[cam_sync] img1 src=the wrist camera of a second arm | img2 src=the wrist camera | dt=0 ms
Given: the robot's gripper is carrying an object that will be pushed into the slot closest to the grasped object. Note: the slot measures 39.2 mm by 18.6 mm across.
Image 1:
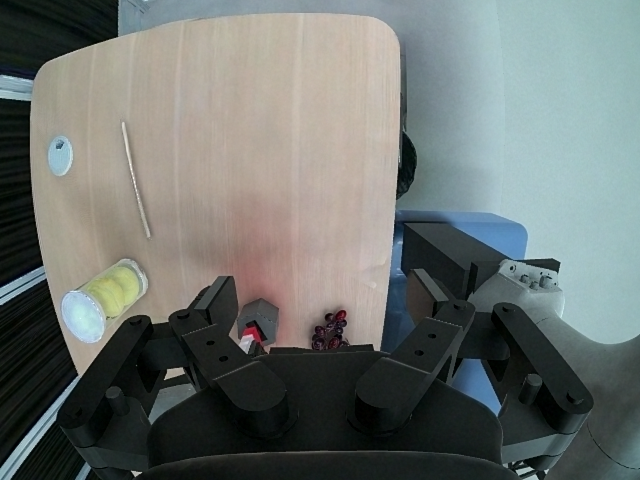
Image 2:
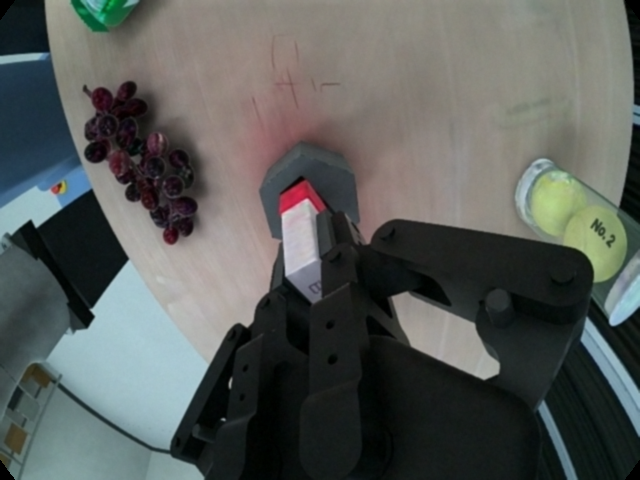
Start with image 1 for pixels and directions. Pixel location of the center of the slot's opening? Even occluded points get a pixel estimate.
(256,331)
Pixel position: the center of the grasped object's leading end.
(254,338)
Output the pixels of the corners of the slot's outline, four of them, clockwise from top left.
(244,323), (255,319), (268,339), (257,343)
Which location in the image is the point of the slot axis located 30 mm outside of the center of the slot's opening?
(253,342)
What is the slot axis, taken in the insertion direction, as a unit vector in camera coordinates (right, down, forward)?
[-0.02, -0.26, 0.96]
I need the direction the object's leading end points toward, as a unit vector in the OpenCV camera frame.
[0.00, -0.20, 0.98]
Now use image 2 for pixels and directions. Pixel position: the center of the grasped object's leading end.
(311,212)
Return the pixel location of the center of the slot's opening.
(311,206)
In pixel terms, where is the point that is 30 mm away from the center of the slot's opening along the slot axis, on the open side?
(312,229)
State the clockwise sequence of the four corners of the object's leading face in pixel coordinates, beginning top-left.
(279,195), (306,178), (340,228), (315,242)
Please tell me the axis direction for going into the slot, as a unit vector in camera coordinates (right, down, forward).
[-0.06, -0.51, 0.86]
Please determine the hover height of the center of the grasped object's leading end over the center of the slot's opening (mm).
14.7 mm
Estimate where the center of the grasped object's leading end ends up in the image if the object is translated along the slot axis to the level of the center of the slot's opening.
(310,202)
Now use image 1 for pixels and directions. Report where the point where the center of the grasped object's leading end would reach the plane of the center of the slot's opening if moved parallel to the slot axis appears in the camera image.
(256,333)
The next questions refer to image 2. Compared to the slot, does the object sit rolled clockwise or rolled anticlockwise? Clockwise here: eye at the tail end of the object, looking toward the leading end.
clockwise
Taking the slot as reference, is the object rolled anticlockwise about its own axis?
no
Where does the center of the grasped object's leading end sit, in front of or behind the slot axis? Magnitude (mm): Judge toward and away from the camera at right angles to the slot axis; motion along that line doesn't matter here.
in front, 3.0 mm
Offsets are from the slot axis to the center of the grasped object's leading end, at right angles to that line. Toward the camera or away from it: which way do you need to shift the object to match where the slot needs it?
Away
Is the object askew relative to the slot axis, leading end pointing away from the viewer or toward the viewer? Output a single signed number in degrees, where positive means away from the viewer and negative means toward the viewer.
-3
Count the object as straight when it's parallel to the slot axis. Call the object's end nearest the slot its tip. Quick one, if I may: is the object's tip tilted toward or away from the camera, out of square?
Toward
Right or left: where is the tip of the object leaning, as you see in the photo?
left
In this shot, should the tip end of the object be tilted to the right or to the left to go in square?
It should be tilted to the right.
